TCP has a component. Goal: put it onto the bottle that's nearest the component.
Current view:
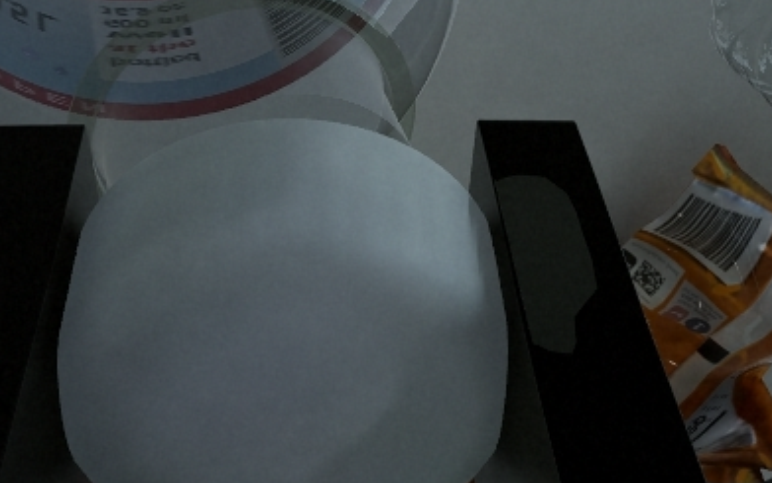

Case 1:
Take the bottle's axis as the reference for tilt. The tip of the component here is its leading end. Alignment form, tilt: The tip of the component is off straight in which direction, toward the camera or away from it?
The tip is off straight by 5° away from the camera.
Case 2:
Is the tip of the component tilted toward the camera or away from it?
away
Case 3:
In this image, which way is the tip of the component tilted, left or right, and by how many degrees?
Right, 12 degrees
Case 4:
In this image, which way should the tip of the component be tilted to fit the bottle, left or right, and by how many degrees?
Left, 12 degrees
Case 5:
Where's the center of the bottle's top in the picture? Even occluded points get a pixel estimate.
(275, 222)
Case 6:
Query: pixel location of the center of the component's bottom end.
(289, 287)
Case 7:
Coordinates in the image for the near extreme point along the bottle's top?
(237, 101)
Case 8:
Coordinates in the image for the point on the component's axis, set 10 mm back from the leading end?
(288, 403)
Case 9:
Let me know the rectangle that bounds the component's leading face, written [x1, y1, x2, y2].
[74, 113, 496, 427]
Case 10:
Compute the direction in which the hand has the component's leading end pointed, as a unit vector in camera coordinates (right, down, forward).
[-0.07, -0.57, 0.82]
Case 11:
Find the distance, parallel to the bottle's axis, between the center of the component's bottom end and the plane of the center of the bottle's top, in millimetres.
6 mm
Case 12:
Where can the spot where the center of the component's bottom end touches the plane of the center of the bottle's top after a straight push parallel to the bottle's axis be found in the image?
(271, 227)
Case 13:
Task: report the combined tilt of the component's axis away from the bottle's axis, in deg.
13
